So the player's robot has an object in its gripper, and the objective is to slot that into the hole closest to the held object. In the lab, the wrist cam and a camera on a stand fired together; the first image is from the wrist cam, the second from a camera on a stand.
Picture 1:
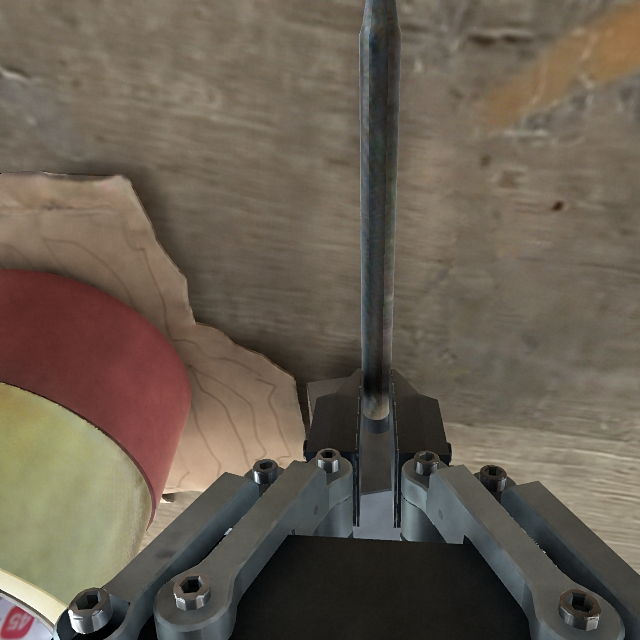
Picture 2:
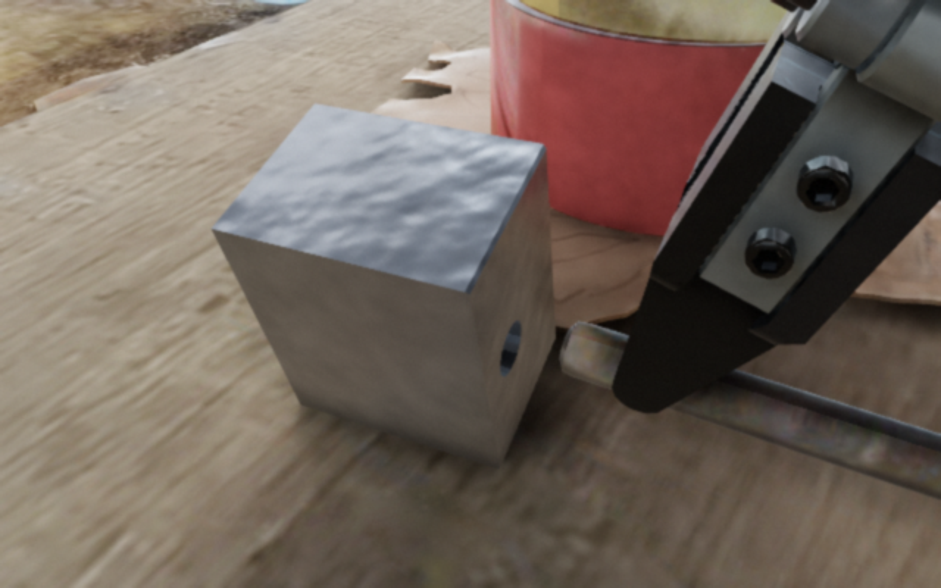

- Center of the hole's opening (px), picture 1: [377, 422]
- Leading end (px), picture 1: [375, 412]
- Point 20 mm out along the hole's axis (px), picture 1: [377, 382]
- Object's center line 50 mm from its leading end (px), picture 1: [377, 284]
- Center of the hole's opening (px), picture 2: [511, 348]
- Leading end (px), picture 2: [565, 344]
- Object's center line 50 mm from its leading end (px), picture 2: [888, 450]
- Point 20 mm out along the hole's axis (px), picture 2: [626, 379]
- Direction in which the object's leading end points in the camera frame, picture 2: [-0.91, -0.29, 0.28]
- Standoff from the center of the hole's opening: 9.3 mm
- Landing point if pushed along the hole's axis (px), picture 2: [512, 330]
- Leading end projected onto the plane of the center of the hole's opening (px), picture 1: [375, 430]

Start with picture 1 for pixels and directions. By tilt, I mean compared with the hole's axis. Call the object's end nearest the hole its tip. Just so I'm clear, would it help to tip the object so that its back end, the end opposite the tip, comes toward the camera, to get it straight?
Yes

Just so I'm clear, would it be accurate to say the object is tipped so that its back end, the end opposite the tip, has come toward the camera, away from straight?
No

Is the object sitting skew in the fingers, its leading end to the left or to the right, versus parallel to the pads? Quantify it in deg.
0°

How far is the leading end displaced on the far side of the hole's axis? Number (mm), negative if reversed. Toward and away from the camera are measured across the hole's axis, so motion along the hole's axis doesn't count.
-3.6

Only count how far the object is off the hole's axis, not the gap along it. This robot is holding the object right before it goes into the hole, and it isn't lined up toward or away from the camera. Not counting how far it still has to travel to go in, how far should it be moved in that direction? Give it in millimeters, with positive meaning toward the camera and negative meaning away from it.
-3.6 mm

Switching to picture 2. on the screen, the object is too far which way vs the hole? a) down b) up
b

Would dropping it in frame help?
Yes
